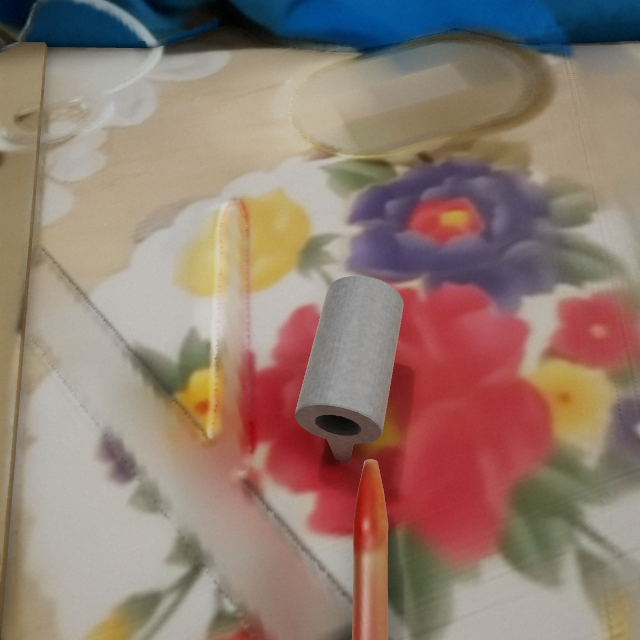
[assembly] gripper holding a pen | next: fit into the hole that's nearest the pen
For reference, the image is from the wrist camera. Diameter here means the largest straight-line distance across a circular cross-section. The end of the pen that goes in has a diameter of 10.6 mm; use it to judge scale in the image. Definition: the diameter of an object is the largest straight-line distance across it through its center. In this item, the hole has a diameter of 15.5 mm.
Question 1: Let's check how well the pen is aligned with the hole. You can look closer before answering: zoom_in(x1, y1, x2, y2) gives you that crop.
zoom_in(230, 350, 480, 600)
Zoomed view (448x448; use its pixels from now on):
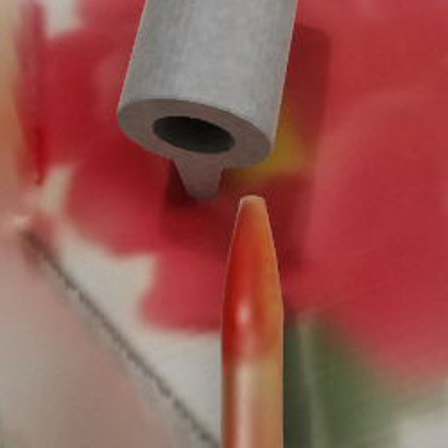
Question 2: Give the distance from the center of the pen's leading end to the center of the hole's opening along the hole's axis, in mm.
8.8
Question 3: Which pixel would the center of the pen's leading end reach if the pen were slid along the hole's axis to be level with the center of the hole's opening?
(260, 155)
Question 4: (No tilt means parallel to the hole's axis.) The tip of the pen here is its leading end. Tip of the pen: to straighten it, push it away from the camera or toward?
Toward
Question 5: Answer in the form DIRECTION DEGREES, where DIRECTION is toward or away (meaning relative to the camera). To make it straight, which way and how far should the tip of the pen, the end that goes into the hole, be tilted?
toward 2
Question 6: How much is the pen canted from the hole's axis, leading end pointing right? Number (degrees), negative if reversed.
-9
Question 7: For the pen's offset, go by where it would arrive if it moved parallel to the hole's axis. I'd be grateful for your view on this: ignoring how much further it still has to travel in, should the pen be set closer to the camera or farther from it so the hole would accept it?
closer
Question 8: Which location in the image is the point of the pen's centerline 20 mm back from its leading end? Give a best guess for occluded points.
(252, 313)
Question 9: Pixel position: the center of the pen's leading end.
(252, 200)
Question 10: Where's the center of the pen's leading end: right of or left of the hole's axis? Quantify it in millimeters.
12.9 mm right
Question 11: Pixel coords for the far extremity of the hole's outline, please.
(191, 151)
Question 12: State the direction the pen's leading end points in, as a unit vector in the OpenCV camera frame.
[0.06, -0.81, 0.58]
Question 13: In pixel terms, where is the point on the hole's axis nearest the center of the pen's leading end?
(183, 180)
